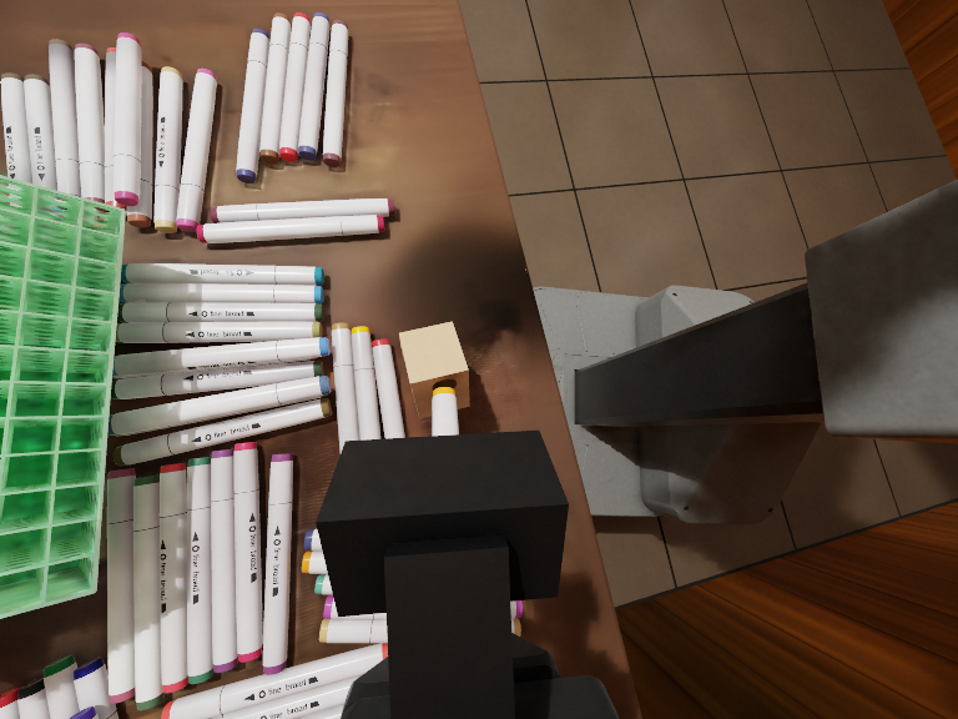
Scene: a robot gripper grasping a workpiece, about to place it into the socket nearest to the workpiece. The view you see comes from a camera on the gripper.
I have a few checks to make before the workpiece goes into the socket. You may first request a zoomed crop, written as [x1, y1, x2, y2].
[380, 320, 510, 450]
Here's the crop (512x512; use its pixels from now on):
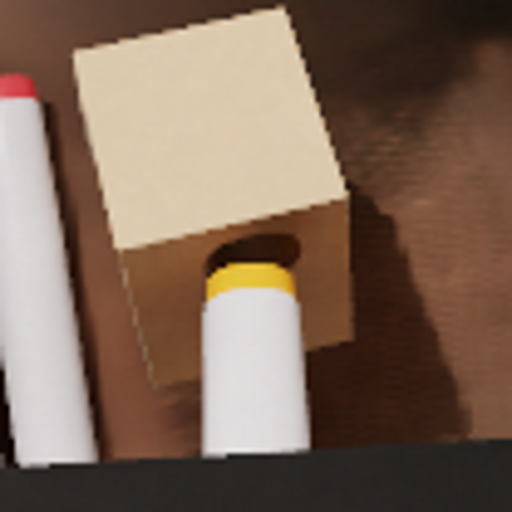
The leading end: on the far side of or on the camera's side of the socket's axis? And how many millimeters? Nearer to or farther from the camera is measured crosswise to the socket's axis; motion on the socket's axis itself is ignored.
4 mm to the camera's side
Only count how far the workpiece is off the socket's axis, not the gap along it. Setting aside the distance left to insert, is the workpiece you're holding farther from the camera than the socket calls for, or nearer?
Nearer
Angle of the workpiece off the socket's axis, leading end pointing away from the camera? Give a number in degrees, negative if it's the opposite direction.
2
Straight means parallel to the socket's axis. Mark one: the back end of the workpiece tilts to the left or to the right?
left
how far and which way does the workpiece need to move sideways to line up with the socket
1 mm right
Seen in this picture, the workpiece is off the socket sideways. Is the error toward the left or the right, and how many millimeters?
Toward the left, 1 mm
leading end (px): (250, 281)
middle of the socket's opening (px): (253, 259)
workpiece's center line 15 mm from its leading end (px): (253, 360)
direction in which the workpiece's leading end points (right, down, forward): [-0.09, -0.79, 0.60]
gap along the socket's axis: 7 mm
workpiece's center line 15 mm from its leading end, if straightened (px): (272, 358)
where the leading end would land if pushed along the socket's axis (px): (241, 249)
